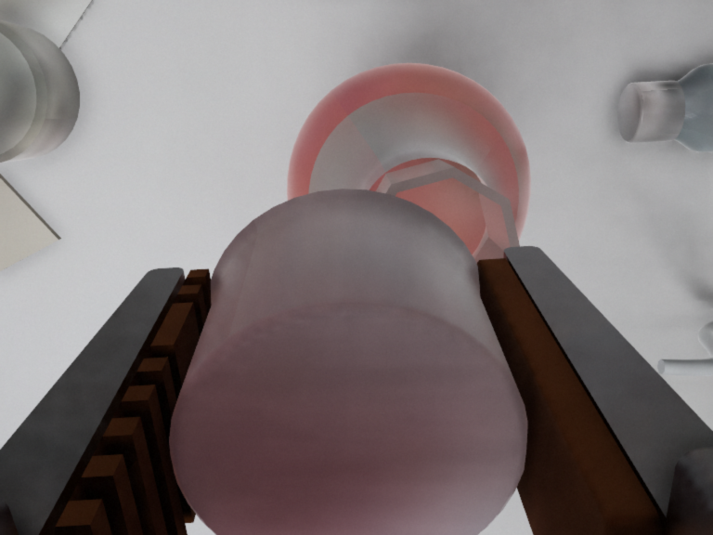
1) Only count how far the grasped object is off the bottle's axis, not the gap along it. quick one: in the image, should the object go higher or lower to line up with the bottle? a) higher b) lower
a
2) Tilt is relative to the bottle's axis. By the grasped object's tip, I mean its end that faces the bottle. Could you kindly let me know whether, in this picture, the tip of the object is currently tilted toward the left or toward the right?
The tip is tilted toward the left.
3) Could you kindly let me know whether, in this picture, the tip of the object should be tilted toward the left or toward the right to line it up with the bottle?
The tip should be tilted toward the right.
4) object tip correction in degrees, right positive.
1.6
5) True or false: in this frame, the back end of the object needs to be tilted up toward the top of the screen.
True
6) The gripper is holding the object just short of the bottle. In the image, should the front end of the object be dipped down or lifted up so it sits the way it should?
down
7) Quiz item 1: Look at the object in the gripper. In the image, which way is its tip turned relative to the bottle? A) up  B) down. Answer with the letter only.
A
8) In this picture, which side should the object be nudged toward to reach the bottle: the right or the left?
It should be nudged toward the right.
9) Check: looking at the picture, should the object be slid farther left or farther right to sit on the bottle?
Farther right
